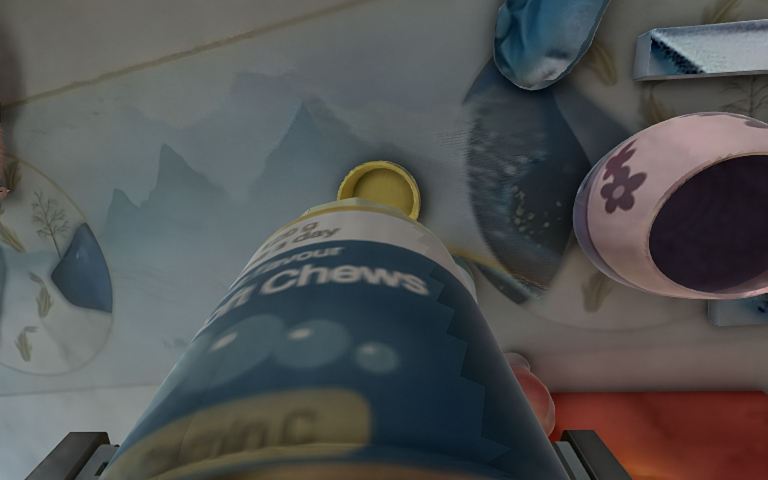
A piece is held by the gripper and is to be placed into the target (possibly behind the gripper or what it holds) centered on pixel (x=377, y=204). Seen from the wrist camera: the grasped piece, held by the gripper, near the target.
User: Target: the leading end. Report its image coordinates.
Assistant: (354, 276)

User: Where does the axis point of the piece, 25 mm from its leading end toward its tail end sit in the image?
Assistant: (353, 319)

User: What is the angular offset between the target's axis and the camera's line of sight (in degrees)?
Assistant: 15

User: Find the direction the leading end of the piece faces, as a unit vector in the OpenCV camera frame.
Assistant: [-0.06, -0.37, 0.93]

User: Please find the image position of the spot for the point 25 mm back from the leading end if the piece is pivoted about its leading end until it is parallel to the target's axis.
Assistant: (331, 309)

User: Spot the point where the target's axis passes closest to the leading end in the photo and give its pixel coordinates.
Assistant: (292, 280)

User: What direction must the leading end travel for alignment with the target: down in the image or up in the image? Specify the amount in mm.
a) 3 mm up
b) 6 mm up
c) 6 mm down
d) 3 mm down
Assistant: d

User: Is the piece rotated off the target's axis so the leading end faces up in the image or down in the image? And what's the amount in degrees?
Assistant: 6° up

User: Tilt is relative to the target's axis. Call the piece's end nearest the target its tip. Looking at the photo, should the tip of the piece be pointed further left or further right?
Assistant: It should be pointed further right.

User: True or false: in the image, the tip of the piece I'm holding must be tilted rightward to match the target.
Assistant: True
